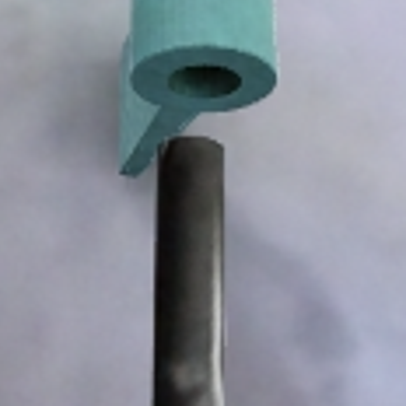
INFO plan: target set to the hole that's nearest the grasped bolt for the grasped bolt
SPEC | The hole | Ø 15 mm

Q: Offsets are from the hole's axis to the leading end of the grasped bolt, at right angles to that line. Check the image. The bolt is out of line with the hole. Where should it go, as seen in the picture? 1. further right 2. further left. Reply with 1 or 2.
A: 1
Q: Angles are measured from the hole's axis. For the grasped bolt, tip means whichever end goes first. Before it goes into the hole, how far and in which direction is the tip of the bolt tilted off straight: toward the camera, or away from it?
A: 3° toward the camera
